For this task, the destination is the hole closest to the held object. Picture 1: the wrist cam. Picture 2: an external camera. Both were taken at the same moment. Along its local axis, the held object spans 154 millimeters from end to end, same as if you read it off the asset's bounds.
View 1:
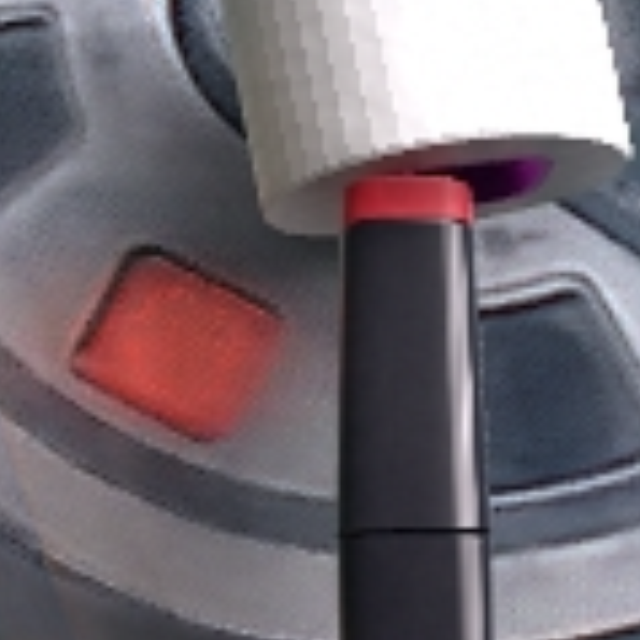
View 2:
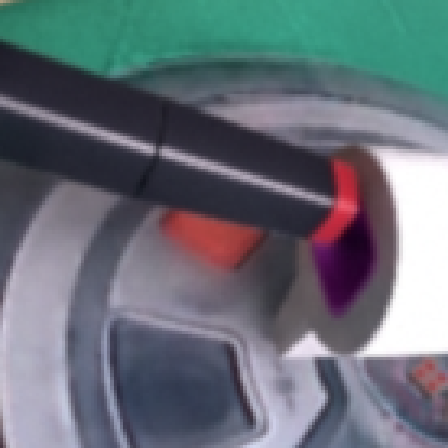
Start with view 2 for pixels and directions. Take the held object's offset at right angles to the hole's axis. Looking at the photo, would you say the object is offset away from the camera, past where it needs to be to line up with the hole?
No
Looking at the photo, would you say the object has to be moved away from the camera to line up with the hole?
Yes
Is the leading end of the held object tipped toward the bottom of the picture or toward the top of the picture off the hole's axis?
down
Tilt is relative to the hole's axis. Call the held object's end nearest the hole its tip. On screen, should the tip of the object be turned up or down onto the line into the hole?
up
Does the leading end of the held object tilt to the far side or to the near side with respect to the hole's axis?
near side
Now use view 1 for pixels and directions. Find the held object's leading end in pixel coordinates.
(404, 191)
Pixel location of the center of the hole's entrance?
(448, 189)
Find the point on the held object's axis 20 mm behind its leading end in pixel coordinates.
(408, 373)
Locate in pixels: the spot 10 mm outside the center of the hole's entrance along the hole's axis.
(465, 273)
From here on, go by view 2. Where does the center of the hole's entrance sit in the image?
(341, 249)
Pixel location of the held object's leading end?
(342, 206)
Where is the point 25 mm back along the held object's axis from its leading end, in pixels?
(214, 168)
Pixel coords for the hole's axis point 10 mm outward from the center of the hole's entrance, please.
(291, 247)
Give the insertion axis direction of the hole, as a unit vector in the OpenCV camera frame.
[0.91, 0.14, 0.40]
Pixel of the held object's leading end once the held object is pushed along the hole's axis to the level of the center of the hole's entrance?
(348, 206)
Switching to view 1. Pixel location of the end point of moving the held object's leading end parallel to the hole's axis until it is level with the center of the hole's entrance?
(402, 181)
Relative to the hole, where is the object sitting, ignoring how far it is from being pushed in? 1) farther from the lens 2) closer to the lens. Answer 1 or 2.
2
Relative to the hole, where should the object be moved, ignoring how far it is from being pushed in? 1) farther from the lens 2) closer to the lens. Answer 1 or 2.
1
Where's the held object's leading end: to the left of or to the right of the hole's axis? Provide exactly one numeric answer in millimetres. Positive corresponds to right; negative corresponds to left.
-4.4
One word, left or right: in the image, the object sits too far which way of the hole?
left
